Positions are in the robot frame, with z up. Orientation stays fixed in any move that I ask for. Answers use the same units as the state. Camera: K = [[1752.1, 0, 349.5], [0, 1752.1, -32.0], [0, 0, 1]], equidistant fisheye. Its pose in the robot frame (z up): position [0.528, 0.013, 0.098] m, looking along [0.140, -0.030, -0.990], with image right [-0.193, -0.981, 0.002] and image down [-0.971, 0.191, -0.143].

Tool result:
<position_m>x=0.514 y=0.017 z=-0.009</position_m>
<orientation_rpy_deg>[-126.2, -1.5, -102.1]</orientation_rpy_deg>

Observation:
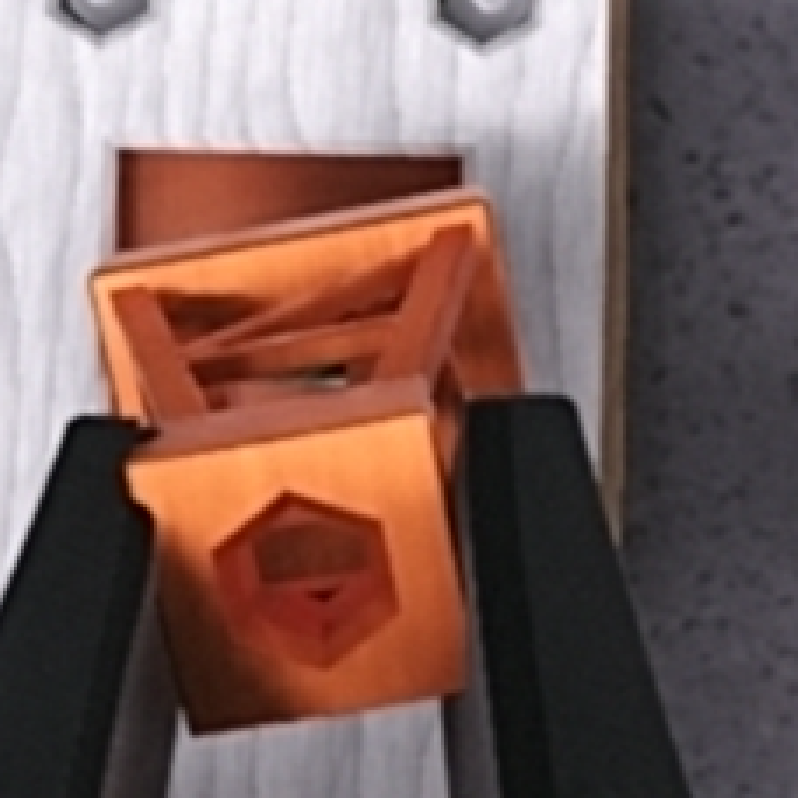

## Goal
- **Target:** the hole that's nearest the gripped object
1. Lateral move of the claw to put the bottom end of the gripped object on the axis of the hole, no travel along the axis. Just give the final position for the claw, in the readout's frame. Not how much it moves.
x=0.520 y=0.020 z=-0.009
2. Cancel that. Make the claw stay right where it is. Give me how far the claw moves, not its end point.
x=0.000 y=0.000 z=0.000
